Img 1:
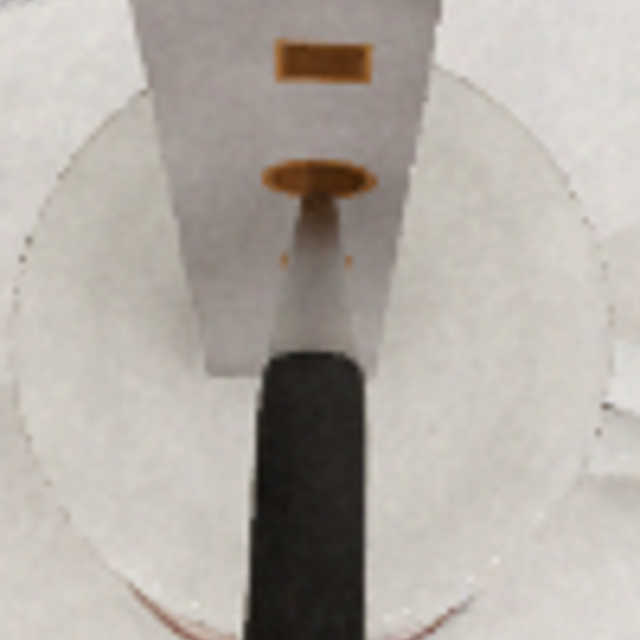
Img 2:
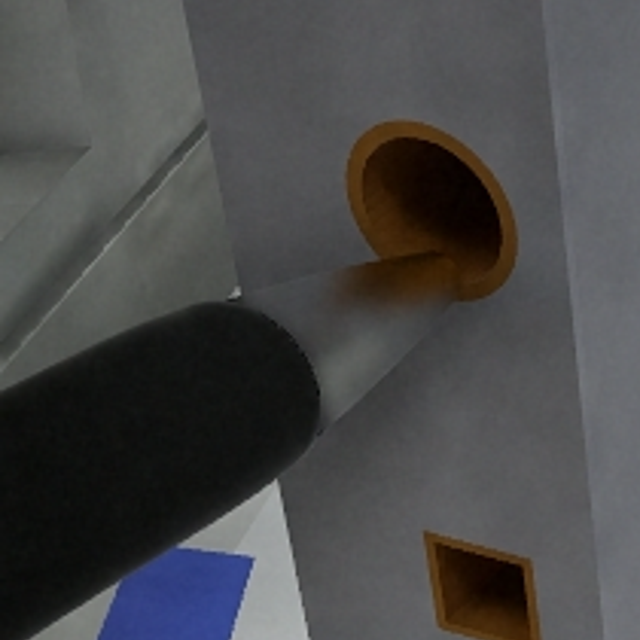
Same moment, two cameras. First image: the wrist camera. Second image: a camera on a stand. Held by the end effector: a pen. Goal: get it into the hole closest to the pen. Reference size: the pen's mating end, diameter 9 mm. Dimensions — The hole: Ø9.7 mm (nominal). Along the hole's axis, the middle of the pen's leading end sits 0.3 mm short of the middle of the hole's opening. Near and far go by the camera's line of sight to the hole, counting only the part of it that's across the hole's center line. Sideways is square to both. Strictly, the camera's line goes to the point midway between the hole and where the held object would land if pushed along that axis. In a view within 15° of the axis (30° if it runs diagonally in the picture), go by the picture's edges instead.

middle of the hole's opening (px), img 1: (318, 179)
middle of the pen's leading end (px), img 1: (318, 196)
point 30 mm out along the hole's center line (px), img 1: (307, 491)
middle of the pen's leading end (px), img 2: (438, 277)
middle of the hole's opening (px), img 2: (431, 212)
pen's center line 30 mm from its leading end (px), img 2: (96, 466)
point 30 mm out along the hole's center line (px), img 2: (92, 453)
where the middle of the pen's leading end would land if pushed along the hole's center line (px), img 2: (440, 275)
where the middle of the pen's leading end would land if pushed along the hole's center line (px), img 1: (318, 194)
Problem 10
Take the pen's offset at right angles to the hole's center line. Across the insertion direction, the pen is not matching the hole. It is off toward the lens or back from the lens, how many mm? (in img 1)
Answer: Back from the lens, 4.3 mm.
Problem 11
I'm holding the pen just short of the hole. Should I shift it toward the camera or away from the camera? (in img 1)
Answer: I should shift it toward the camera.
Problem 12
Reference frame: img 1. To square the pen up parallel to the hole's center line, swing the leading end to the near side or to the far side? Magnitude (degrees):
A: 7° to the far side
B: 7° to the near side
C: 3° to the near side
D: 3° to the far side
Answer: B
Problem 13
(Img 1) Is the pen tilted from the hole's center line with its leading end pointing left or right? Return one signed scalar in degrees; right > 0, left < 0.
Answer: 0
